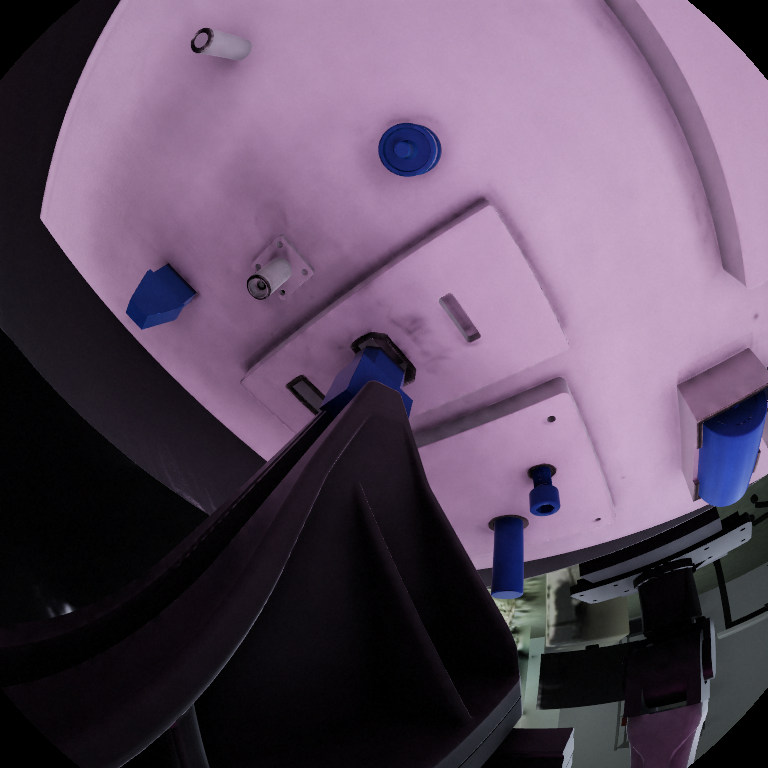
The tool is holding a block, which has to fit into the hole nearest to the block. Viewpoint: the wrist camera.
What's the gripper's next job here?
It's lined up and straight, so push it straight in.
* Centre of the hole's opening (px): [385, 359]
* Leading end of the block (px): [383, 365]
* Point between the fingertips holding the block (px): [362, 397]
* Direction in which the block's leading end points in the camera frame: [0.22, -0.62, 0.75]
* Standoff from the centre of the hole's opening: 3 mm
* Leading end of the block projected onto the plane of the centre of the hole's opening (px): [385, 360]
